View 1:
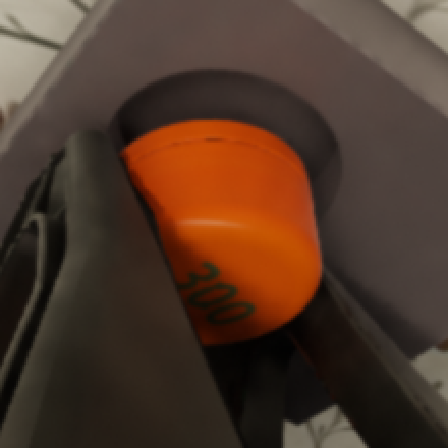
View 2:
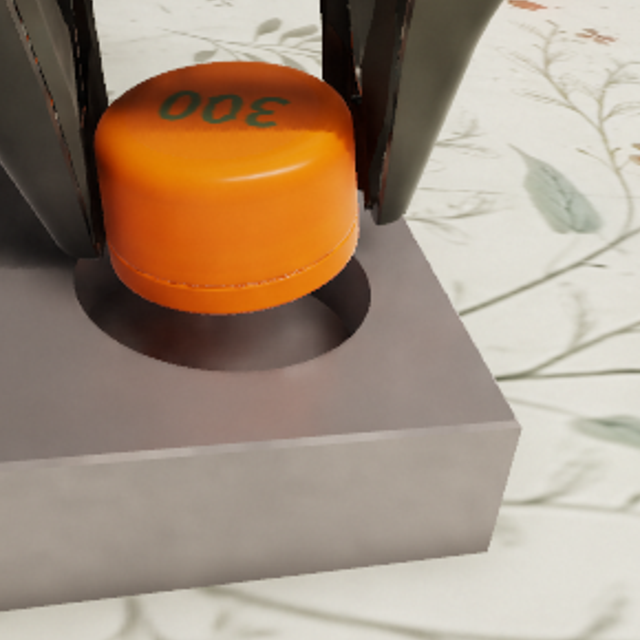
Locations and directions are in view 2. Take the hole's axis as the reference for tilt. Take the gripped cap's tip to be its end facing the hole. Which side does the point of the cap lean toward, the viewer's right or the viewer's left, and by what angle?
The viewer's right, 9.6°

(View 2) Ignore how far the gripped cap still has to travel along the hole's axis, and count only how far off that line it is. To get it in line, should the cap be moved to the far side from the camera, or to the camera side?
To the camera side, 1.9 mm.

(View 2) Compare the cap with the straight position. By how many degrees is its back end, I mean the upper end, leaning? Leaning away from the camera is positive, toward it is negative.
-4.1°

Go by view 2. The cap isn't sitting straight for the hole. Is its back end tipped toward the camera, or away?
Toward
